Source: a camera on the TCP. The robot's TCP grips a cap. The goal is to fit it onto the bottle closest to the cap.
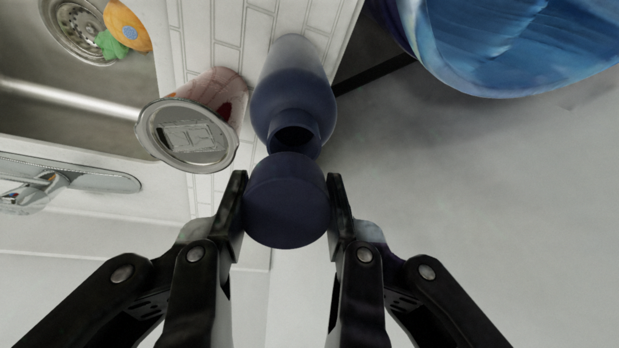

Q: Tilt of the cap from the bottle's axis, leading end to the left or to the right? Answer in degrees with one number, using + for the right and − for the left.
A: 1

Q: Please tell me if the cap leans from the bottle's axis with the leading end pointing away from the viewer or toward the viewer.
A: Away

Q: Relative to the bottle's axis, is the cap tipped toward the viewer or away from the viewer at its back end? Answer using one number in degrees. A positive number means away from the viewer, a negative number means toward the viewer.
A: -13

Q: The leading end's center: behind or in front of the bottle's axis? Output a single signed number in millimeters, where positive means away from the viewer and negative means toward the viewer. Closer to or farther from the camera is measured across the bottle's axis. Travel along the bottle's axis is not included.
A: 4.7

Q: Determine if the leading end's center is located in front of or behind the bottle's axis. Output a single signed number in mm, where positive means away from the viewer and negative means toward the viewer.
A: 4.7

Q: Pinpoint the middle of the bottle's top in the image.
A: (294, 147)

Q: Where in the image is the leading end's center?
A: (288, 185)

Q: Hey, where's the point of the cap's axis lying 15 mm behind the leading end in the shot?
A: (287, 201)

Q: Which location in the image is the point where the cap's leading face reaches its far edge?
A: (288, 214)

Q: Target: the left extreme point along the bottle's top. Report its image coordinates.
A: (266, 147)

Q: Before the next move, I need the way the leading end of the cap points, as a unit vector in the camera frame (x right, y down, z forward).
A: [-0.06, -0.49, 0.87]

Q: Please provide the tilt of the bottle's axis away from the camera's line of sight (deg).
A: 35 degrees

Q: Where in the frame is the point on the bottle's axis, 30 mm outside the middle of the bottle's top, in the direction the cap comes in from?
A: (294, 179)

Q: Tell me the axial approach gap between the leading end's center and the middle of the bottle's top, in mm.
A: 30.4 mm

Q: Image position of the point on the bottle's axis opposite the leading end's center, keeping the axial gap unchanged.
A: (294, 179)

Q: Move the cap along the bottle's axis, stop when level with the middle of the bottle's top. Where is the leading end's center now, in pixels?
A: (288, 153)

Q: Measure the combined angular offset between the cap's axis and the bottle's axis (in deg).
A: 13 degrees
